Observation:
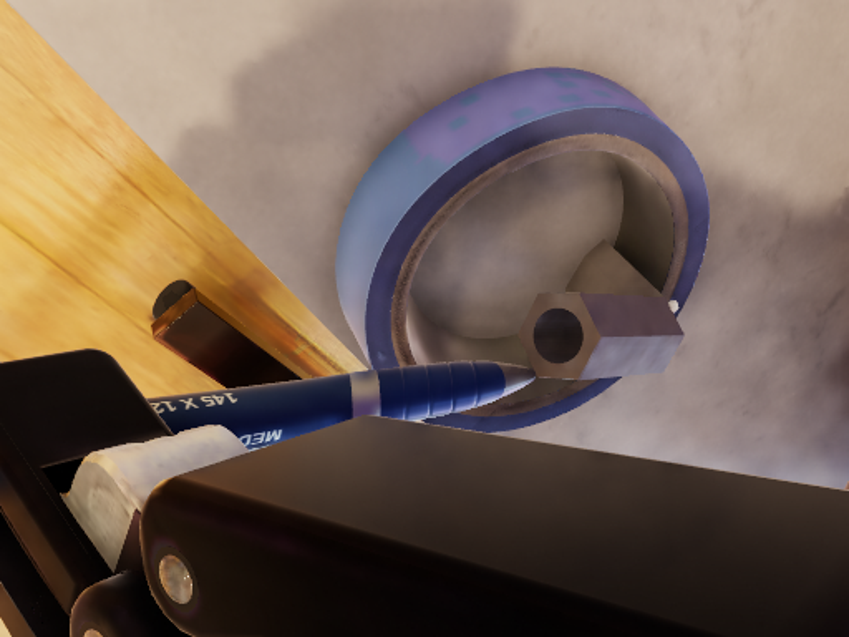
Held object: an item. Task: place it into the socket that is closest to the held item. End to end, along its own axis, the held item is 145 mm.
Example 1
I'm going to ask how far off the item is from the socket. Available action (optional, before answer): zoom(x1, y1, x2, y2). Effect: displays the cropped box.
zoom(390, 300, 600, 510)
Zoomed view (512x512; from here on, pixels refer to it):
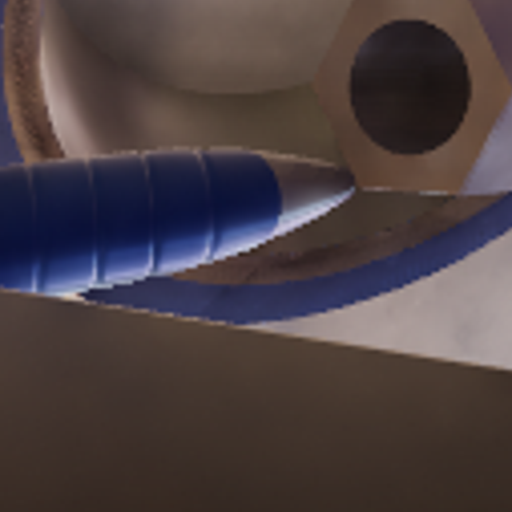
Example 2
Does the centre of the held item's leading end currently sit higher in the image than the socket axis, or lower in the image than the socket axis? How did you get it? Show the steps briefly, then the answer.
Leading end at (343, 182), socket at (408, 87)
Gap along the axis ≈ 2.7 mm
Pushed straight in, it lands at (360, 180)
Its miss has a component of 91.3 px toward the bottom of the picture
Scale that way ≈ 10.75 px/mm
Offset = 91.3 / 10.75 = 8.5 mm
Final answer: lower
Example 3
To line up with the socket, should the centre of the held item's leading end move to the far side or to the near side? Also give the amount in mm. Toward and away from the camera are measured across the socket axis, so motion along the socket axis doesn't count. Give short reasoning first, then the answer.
Leading end at (343, 182), socket at (408, 87)
Gap along the axis ≈ 2.7 mm
Pushed straight in, it lands at (360, 180)
Its miss has a component of 53.1 px to the far side
Scale that way ≈ 8.95 px/mm
Offset = 53.1 / 8.95 = 5.9 mm
Final answer: 5.9 mm to the near side
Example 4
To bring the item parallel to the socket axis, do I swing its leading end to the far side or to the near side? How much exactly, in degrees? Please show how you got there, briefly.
If it were straight, the item would be seen about 35° from end-on
It's seen about 39° from end-on
Its back end leans 39 - 35 = 4° to the far side, so its leading end points to the near side
Final answer: 4 degrees to the far side
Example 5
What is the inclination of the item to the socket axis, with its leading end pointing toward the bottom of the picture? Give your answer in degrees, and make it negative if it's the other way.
-3
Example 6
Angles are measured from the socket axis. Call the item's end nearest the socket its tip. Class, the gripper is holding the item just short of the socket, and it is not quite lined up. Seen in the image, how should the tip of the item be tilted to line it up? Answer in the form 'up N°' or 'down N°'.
down 3°
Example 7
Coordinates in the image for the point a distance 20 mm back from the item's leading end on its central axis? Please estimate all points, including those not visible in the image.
(198, 205)
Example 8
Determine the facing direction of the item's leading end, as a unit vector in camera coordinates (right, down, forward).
[0.72, -0.05, 0.69]
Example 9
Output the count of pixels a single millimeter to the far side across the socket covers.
9.1
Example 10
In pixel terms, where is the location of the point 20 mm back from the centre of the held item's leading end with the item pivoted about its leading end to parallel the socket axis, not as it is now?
(210, 192)
